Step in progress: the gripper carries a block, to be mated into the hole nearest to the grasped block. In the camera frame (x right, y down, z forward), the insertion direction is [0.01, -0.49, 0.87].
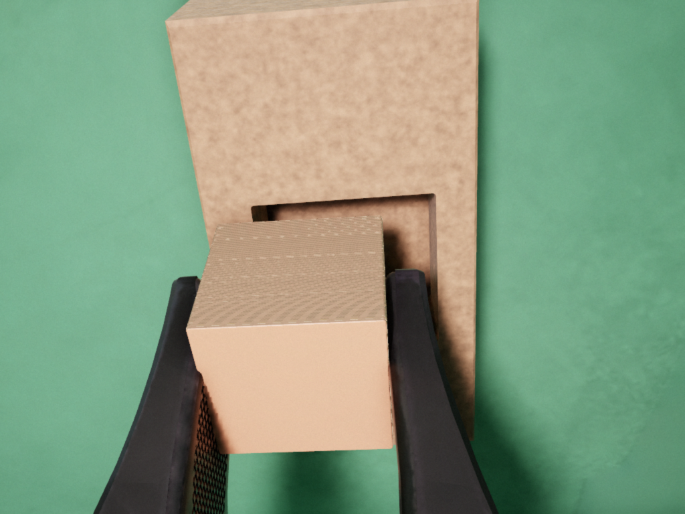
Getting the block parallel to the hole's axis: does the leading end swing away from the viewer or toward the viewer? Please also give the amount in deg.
7° away
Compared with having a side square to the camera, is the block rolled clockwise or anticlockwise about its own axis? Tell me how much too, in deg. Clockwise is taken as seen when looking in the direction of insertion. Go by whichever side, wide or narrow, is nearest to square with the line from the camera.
11° anticlockwise
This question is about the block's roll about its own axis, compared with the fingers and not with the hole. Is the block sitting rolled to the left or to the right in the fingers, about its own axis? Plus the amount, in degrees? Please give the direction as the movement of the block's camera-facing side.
1° left
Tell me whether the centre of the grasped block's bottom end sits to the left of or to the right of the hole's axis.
left
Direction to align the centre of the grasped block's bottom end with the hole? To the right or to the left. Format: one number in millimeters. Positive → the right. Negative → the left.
+8
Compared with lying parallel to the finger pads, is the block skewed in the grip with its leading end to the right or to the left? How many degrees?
1° right
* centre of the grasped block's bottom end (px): (307, 282)
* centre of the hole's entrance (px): (349, 277)
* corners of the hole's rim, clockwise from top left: (250, 206), (435, 193), (438, 341), (273, 350)
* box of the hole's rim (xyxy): [250, 193, 438, 350]
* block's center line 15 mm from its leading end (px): (302, 333)
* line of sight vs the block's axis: 38°
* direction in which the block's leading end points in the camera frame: [0.02, -0.58, 0.81]
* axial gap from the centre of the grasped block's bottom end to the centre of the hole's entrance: 3 mm
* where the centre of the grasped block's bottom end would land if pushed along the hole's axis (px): (308, 273)
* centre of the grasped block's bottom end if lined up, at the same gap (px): (349, 285)
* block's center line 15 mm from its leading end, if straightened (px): (302, 325)
